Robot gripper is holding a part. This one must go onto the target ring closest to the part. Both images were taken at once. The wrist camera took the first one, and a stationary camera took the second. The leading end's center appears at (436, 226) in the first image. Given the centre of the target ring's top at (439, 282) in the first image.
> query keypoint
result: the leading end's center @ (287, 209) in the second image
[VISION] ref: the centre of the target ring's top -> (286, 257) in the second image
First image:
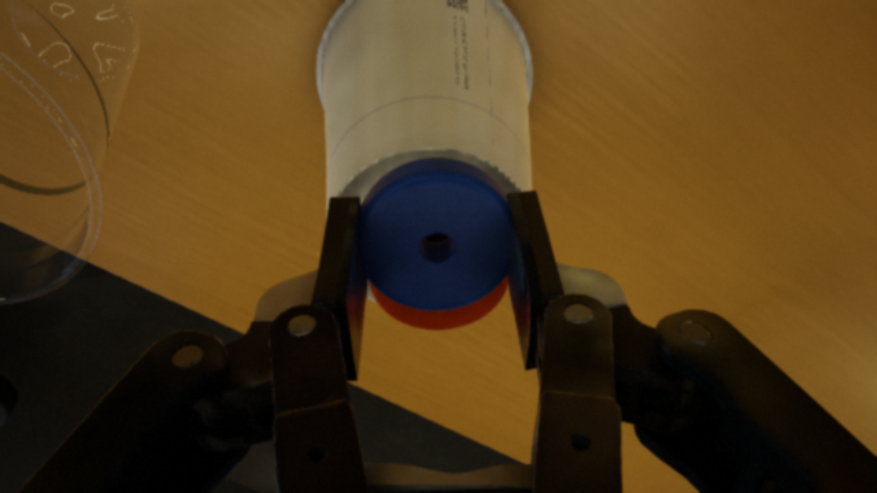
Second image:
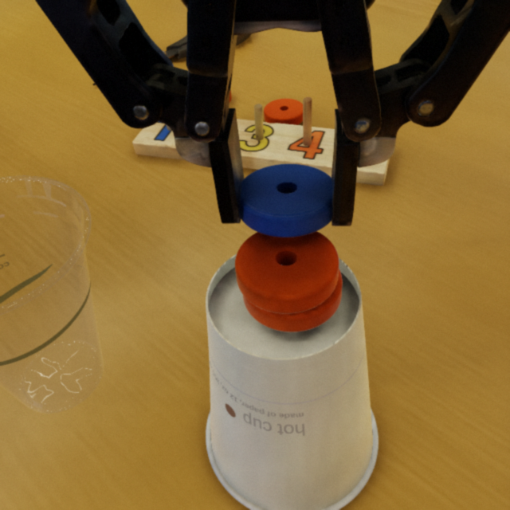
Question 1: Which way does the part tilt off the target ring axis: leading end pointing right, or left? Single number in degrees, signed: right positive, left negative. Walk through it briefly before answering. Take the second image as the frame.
Leading end at (287, 209)
10 mm back along its center line: (286, 187)
If it were straight, that would be at (286, 188)
The difference has a component of 0.4 px right
At about 2.72 px/mm, that's 0.4 / 2.72 = 0.1 mm
Its tail end leans asin(0.1 / 10) = 1° that way, so its leading end points left
So: -1

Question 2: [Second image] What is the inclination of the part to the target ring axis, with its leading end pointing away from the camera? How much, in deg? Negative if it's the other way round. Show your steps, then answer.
Leading end at (287, 209)
10 mm back along its center line: (286, 187)
If it were straight, that would be at (286, 188)
The difference has a component of 1.7 px away from the camera
At about 1.68 px/mm, that's 1.7 / 1.68 = 1.0 mm
Its tail end leans asin(1.0 / 10) = 6° that way, so its leading end points towards the camera
So: -6

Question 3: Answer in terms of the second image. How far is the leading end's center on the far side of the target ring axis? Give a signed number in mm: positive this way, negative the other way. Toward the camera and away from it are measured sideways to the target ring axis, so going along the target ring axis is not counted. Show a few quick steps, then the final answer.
The second image: leading end at (287, 209), target ring at (286, 257)
The first image: leading end at (436, 226), target ring at (439, 282)
Let g be the gap along the axis, d the offset away from the second image's camera, and s the offset to the right in the second image
s ≈ 1.2 mm
In the second image it looks 18.2 mm out along the axis: 0.7 g + 0.71 d = 18.2
In the first image it looks -13.5 mm out along the axis: 0.65 g - 0.75 d - 0.05 s = -13.5
Solving: g = 4.2 mm, d = 21.5 mm
So: 21.5
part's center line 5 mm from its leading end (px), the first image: (436, 237)
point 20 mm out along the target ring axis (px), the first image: (442, 337)
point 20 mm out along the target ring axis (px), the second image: (284, 215)
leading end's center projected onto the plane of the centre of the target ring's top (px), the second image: (287, 217)
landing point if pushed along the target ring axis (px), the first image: (435, 216)
